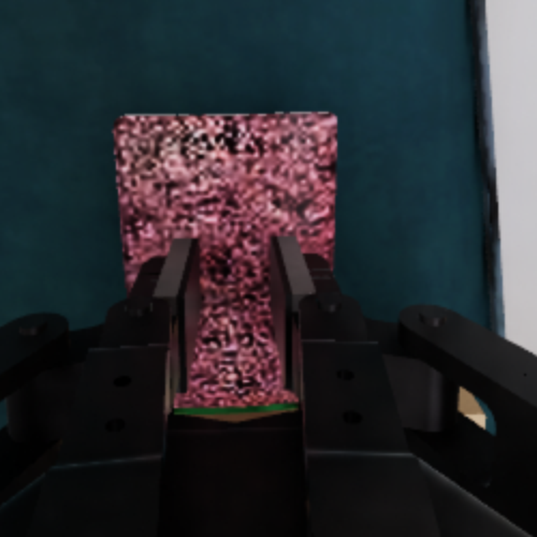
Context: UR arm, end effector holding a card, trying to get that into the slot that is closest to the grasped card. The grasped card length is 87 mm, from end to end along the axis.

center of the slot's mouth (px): (230, 407)
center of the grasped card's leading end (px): (232, 404)
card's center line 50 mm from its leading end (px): (229, 249)
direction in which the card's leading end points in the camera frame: [0.01, 0.96, 0.27]
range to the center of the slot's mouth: 18.7 cm

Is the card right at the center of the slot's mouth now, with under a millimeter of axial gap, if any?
yes
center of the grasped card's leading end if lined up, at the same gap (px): (230, 405)
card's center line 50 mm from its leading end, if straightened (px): (229, 244)
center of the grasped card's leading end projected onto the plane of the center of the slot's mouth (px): (232, 406)

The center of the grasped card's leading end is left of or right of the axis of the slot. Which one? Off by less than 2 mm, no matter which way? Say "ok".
ok

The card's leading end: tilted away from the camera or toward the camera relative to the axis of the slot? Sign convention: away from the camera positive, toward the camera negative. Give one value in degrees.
+4
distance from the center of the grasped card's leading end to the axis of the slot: 0.9 mm
